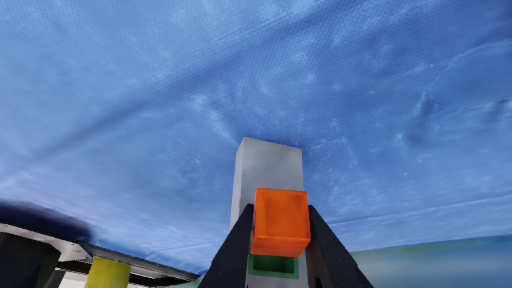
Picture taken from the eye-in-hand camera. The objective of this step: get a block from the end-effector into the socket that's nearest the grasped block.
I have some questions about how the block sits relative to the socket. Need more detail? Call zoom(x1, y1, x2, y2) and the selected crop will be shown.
zoom(190, 138, 340, 288)
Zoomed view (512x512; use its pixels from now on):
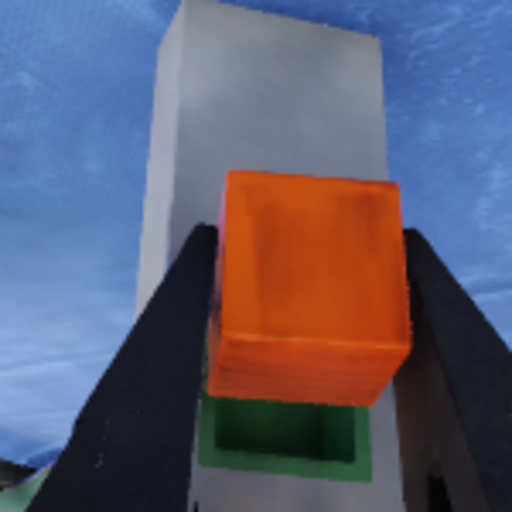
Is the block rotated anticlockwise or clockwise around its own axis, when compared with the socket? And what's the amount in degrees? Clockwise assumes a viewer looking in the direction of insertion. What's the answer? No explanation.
Clockwise, 1 degree
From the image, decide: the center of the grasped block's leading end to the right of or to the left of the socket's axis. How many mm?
Left, 10.4 mm
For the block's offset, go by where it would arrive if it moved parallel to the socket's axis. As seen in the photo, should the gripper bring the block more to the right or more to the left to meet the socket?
It should bring it more to the right.
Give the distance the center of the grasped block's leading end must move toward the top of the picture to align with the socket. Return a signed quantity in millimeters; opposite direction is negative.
-1.0
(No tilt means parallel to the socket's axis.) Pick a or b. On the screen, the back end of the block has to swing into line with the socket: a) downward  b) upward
a
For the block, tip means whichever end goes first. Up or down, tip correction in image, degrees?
Up 4°
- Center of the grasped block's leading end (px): (290, 321)
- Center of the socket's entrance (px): (286, 379)
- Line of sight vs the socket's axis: 25 degrees
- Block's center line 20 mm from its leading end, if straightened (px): (340, 279)
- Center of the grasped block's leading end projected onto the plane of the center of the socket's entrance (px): (232, 369)
